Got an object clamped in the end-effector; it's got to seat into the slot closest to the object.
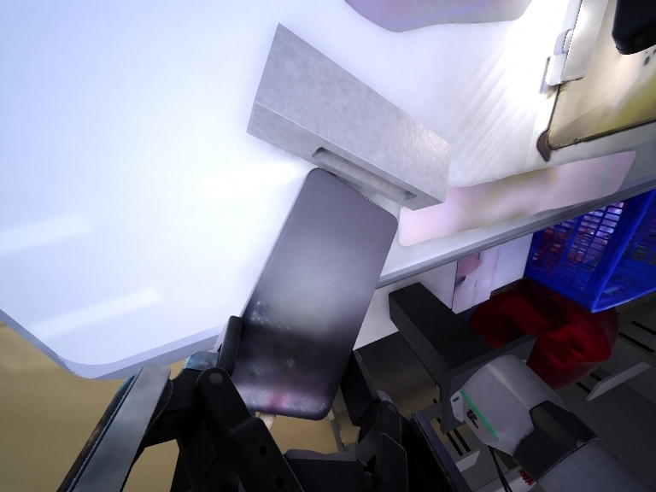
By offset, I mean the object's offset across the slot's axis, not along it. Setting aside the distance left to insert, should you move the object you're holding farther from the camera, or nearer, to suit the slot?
Nearer

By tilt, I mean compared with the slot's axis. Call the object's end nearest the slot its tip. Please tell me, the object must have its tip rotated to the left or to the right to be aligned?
To the left.

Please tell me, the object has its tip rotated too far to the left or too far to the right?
Too far to the right.

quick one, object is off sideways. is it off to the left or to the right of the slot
to the left

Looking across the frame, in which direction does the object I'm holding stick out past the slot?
To the left.
